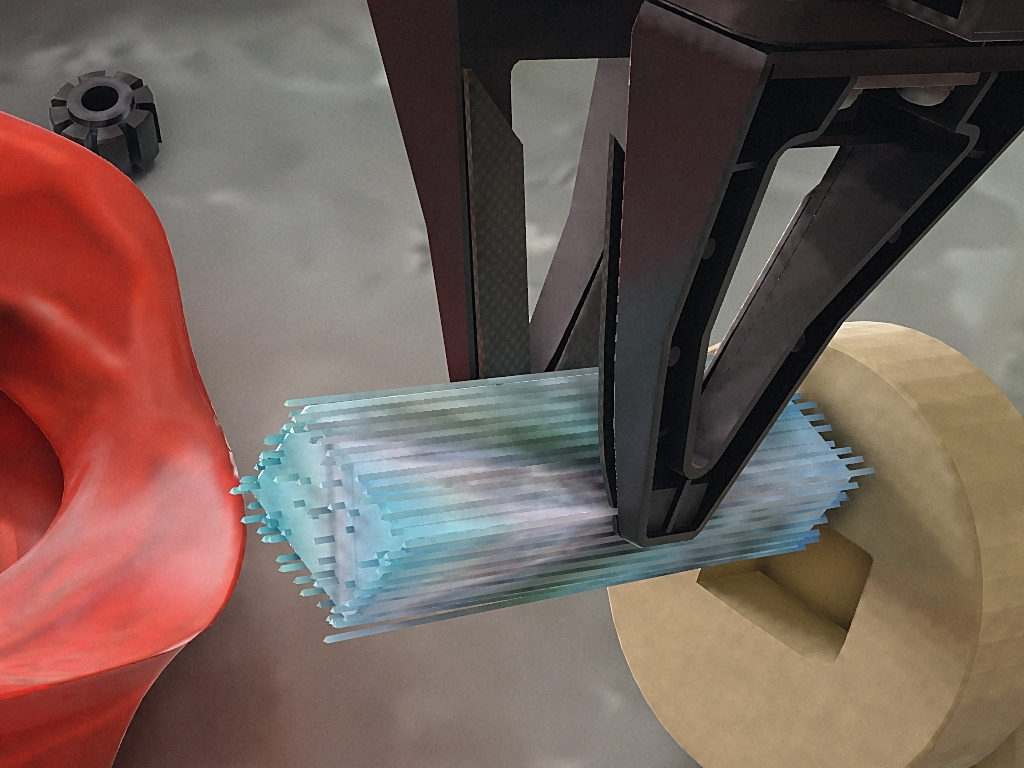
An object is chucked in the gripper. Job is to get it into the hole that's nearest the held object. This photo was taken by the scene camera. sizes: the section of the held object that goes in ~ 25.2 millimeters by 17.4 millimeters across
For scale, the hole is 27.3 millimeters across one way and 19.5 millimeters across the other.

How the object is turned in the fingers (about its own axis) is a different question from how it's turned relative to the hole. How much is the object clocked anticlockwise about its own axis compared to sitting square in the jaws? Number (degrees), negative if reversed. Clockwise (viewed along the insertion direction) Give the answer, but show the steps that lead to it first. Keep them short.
Across its leading end, its midline runs from x=740, y=387 to x=845, y=513
Square in the fingers, that would run from x=726, y=416 to x=859, y=484
So it's rolled about 23° clockwise
Answer: -23
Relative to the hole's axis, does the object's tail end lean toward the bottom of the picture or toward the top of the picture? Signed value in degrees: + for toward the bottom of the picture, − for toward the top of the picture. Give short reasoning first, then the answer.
Leading end at x=792, y=449
50 mm back along its center line: x=562, y=482
If it were straight, that would be at x=559, y=484
The difference has a component of 0.8 px toward the top of the picture
At about 7.54 px/mm, that's 0.8 / 7.54 = 0.1 mm
Its tail end leans asin(0.1 / 50) = 0° that way
Answer: 0
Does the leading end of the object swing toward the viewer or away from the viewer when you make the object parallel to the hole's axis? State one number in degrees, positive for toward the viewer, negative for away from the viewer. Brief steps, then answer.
Leading end at x=792, y=449
50 mm back along its center line: x=562, y=482
If it were straight, that would be at x=559, y=484
The difference has a component of 3.3 px toward the viewer
At about 5.63 px/mm, that's 3.3 / 5.63 = 0.6 mm
Its tail end leans asin(0.6 / 50) = 1° that way, so its leading end points away from the viewer
Answer: +1
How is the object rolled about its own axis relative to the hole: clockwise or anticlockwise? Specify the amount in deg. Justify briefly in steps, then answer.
Across its leading end, its midline runs from x=740, y=387 to x=845, y=513
Matched to the hole, that would run from x=728, y=409 to x=857, y=491
So it's rolled about 18° clockwise
Answer: 18° clockwise
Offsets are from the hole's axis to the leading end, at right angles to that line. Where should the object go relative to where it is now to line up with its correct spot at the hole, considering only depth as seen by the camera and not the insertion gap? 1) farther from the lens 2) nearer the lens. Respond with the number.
1
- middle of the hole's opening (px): x=784, y=570
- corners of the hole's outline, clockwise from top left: x=736, y=465, x=876, y=556, x=831, y=676, x=695, y=583
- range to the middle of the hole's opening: 59.6 cm
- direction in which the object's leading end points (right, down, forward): [0.66, -0.08, 0.75]
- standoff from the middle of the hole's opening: 1.3 mm
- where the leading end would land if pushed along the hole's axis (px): x=798, y=449
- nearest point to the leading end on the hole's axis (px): x=778, y=571
